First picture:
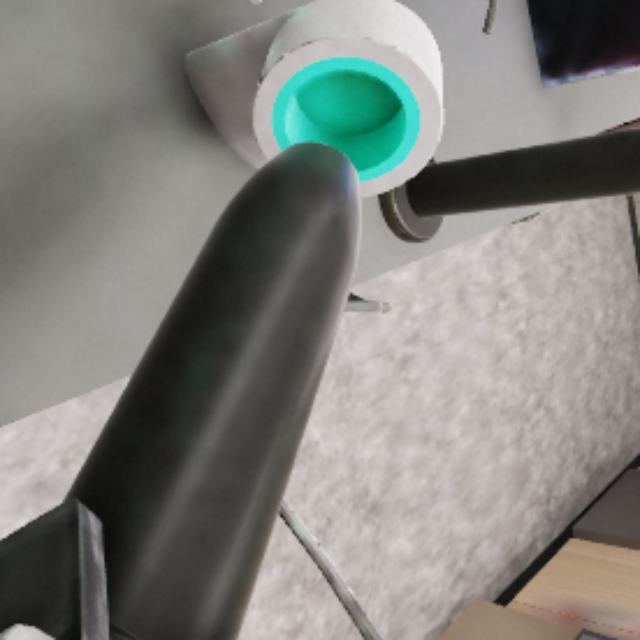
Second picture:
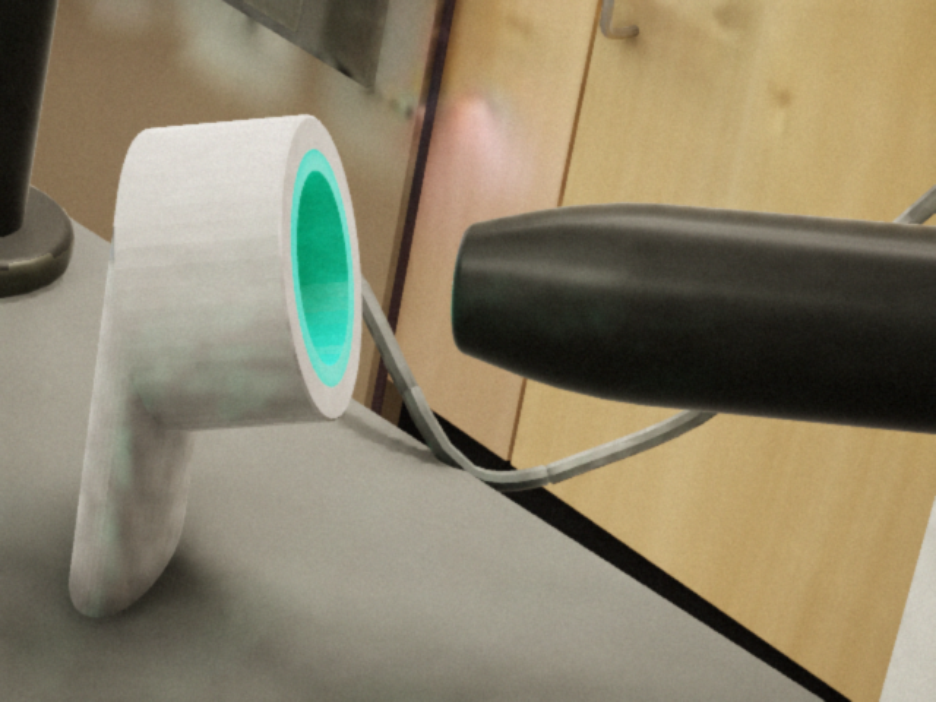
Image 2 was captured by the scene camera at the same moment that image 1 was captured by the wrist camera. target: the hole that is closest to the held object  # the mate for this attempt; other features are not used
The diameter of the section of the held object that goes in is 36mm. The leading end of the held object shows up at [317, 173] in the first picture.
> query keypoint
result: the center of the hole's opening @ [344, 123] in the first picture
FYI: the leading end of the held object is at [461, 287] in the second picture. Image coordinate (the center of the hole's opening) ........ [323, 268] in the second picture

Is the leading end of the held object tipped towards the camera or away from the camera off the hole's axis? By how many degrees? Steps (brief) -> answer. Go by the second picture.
If it were straight, the held object would be seen about 78° from end-on
It's seen about 80° from end-on
Its rear end leans 80 - 78 = 2° away from the camera, so its leading end points towards the camera
So: 2 degrees towards

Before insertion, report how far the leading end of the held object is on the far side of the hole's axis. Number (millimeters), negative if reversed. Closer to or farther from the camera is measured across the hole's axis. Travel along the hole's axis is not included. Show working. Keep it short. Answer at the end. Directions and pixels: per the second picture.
The second picture: leading end at [461, 287], hole at [323, 268]
The first picture: leading end at [317, 173], hole at [344, 123]
Let g be the gap along the axis, d the offset away from the second picture's camera, and s the offset downward in the second picture
s ≈ 5.8 mm
In the second picture it looks 26.1 mm out along the axis: 0.97 g + 0.25 d = 26.1
In the first picture it looks 15.3 mm out along the axis: 0.52 g + 0.83 d + 0.18 s = 15.3
Solving: g = 26.8 mm, d = 0.4 mm
So: 0.4

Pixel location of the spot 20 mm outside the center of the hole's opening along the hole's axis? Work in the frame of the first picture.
[339, 158]

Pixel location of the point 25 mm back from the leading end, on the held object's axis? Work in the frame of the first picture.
[292, 229]

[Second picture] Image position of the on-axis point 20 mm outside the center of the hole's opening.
[423, 260]

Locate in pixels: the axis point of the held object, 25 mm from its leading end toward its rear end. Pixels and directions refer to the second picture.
[589, 299]

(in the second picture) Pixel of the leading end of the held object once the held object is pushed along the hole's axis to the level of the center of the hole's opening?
[326, 297]

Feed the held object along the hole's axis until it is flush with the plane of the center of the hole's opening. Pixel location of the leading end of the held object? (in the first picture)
[325, 125]
